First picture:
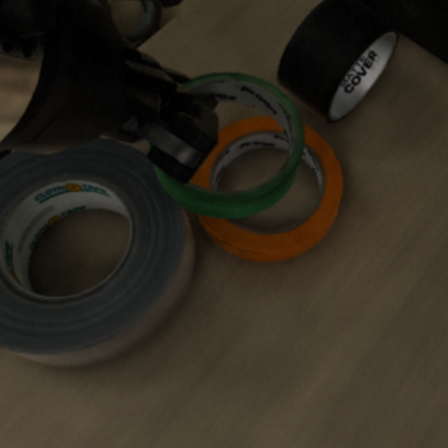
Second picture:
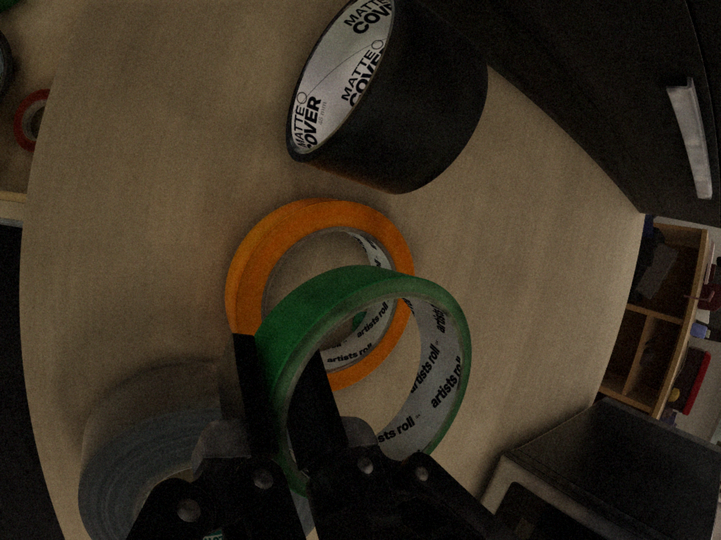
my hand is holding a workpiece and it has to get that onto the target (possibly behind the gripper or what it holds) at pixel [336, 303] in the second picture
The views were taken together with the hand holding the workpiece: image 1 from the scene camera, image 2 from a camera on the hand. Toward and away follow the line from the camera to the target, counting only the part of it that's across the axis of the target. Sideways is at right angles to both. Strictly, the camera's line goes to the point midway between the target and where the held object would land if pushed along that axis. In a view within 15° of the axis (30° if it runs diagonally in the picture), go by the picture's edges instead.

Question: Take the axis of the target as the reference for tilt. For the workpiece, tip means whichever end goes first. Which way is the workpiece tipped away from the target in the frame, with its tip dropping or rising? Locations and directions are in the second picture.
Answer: dropping

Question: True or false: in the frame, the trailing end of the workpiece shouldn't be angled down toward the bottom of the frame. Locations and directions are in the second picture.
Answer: False

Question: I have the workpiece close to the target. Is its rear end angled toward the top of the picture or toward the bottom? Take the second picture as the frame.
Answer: Top

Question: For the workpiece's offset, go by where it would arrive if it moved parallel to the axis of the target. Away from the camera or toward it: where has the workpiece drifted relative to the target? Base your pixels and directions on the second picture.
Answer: Toward it

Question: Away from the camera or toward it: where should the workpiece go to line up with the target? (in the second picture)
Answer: Away from it

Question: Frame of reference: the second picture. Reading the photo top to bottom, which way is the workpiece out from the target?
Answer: Toward the bottom
